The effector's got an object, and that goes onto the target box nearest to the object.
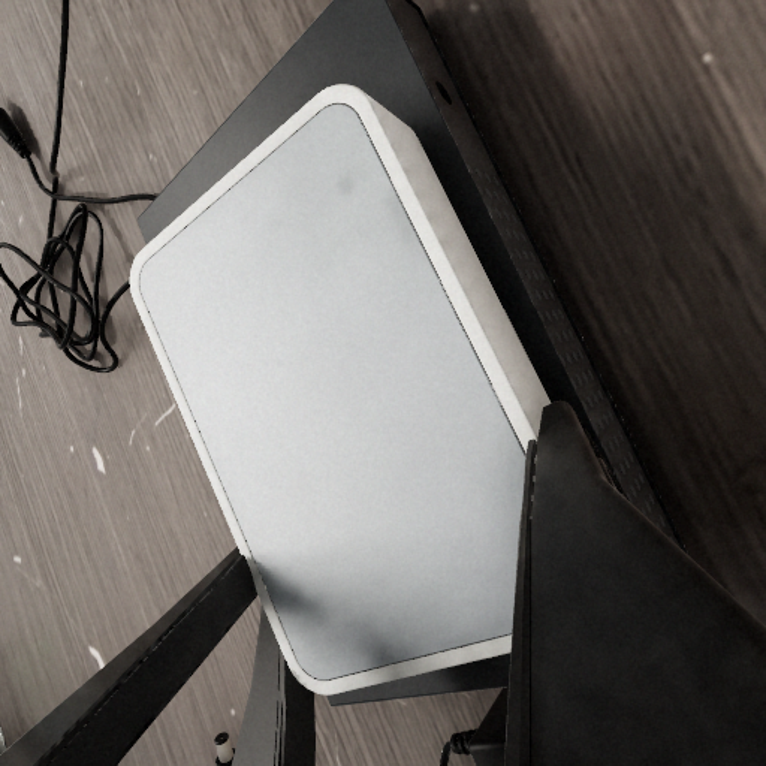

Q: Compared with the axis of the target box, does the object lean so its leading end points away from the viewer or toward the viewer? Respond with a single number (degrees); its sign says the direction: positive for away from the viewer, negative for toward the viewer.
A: 6.7
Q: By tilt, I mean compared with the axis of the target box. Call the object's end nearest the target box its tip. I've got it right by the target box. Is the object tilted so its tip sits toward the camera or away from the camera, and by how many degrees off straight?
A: Tip away from the camera, 6.7°
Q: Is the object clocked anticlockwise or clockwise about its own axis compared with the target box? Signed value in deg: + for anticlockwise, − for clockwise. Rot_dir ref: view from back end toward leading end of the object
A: 1.0
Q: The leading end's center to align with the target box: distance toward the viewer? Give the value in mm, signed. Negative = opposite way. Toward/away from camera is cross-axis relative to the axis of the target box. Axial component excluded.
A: -12.8
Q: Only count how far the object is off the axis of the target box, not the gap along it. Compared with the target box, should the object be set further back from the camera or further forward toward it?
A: Further back
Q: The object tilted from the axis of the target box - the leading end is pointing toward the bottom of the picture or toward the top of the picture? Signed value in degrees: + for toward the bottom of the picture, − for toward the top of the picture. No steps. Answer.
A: 0.4
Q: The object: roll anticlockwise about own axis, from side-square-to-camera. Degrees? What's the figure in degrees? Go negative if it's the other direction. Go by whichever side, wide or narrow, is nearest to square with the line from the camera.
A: 11.0
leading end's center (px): (376, 397)
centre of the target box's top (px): (345, 383)
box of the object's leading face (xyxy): [191, 106, 635, 646]
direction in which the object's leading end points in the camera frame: [0.44, -0.10, 0.89]
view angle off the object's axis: 28.0°
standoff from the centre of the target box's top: 6.8 mm
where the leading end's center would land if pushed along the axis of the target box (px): (392, 393)
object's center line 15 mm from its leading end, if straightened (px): (336, 408)
